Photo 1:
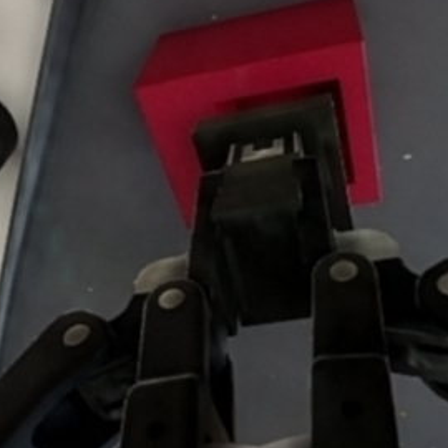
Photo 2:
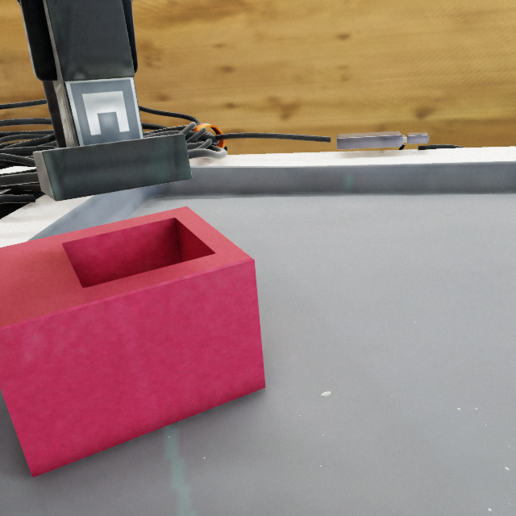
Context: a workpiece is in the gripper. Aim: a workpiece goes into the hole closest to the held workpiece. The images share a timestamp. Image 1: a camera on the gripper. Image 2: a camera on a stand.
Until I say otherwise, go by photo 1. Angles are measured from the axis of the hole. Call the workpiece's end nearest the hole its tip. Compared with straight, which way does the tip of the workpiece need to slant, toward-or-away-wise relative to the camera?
Toward the camera
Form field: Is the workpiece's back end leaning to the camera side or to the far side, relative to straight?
The back end leans 10° to the camera side.
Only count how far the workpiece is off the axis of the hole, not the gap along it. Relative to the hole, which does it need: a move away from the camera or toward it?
away
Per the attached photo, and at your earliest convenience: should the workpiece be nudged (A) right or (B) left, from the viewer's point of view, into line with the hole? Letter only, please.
A
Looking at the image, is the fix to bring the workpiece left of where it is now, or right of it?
The fix is to bring it right.
